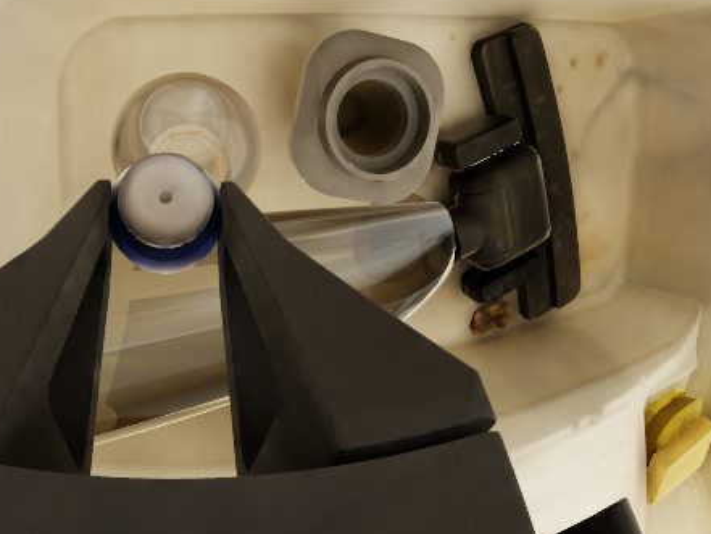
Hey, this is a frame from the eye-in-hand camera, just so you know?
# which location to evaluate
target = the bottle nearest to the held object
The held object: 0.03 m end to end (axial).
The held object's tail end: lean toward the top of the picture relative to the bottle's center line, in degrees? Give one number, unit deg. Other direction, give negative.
23
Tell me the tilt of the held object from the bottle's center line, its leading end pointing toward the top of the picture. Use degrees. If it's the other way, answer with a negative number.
-23
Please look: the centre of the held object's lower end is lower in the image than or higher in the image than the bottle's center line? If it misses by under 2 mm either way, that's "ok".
lower
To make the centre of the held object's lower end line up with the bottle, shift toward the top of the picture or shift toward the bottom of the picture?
up
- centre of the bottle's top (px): (187, 171)
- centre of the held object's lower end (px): (165, 220)
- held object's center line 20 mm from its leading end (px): (165, 206)
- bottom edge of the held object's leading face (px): (165, 273)
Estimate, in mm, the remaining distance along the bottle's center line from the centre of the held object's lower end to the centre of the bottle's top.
Unclear when looking along the axis: about 11 to 26 mm. A side view would settle it.
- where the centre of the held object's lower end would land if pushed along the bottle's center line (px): (167, 206)
